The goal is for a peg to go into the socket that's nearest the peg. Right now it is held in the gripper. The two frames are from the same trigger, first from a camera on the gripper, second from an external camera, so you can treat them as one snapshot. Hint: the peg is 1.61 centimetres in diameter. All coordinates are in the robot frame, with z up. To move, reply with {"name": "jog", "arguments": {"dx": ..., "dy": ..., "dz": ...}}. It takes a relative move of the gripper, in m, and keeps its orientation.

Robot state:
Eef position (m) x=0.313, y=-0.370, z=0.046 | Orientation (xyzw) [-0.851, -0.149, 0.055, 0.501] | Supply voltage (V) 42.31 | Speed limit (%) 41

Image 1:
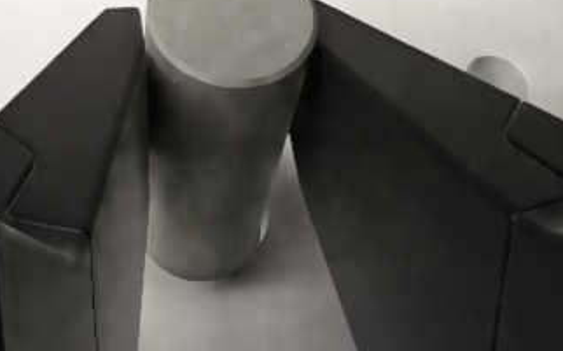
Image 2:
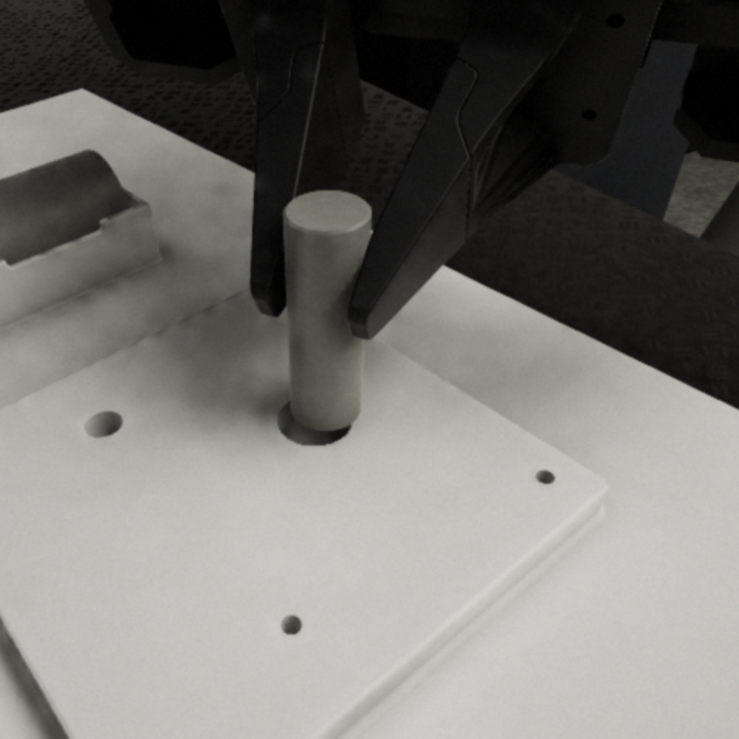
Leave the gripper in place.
{"name": "jog", "arguments": {"dx": 0.000, "dy": 0.000, "dz": 0.000}}
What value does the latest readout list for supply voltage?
42.31 V
